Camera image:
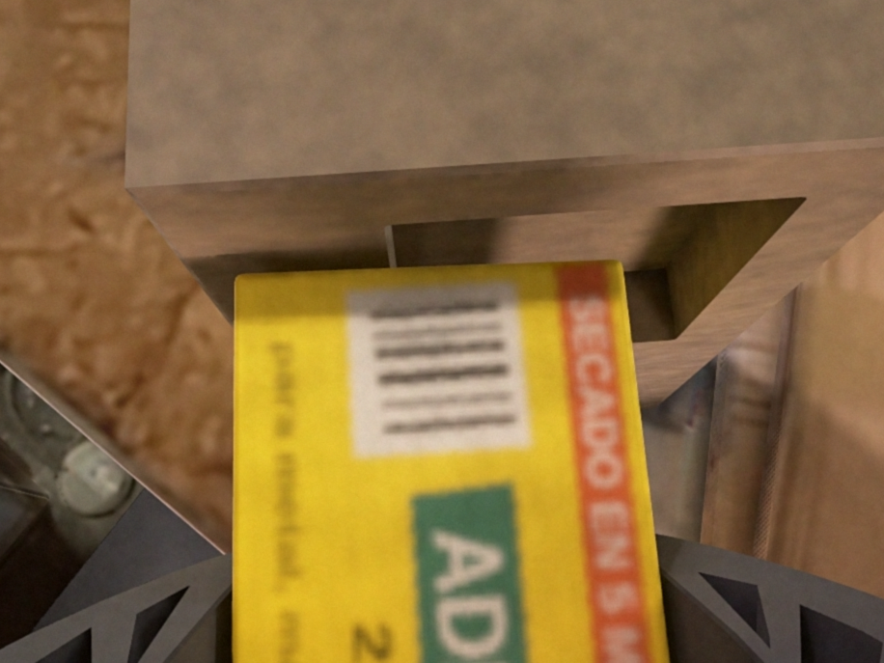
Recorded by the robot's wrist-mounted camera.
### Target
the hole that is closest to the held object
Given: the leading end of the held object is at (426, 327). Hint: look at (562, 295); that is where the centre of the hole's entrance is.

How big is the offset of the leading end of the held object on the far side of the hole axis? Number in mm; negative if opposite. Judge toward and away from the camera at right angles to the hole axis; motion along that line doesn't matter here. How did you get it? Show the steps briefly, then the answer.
Leading end at (426, 327), hole at (562, 295)
Gap along the axis ≈ 2.1 mm
Pushed straight in, it lands at (425, 312)
Its miss has a component of 4.8 px to the far side
Scale that way ≈ 2.15 px/mm
Offset = 4.8 / 2.15 = 2.2 mm
Final answer: 2.2
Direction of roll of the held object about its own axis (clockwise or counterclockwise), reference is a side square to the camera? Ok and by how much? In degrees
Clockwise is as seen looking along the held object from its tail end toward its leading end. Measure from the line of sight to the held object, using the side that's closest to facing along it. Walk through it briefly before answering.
Across its leading end, its midline runs from (273, 338) to (579, 317)
Square to the camera, that would run from (273, 339) to (579, 316)
So it's rolled about 1° clockwise
Final answer: 1° clockwise
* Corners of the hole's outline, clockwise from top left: (383, 225), (809, 196), (675, 340), (403, 358)
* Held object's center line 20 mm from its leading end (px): (437, 478)
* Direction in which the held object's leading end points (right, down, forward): [-0.07, -0.95, 0.30]
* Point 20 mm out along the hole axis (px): (579, 448)
